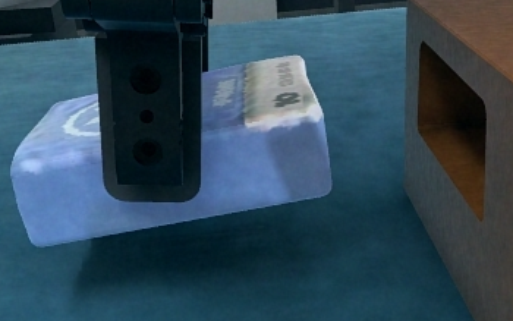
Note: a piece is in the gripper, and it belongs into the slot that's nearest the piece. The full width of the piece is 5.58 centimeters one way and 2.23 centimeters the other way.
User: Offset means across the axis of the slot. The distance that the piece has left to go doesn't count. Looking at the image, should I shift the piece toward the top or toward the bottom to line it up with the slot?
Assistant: Shift it toward the bottom of the image.
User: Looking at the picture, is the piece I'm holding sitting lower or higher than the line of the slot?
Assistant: higher
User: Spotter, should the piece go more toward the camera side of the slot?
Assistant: Yes
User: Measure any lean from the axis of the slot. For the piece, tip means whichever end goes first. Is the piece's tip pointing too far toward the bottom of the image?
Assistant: No
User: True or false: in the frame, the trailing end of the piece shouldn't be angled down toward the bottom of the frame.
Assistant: True
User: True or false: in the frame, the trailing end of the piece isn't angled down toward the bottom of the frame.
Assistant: False
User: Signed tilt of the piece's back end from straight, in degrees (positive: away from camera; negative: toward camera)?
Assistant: +3°
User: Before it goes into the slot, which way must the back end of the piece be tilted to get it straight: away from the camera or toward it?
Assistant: The back end must be tilted 3° toward the camera.
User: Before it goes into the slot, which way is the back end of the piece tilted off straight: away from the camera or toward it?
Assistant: The back end is tilted 3° away from the camera.
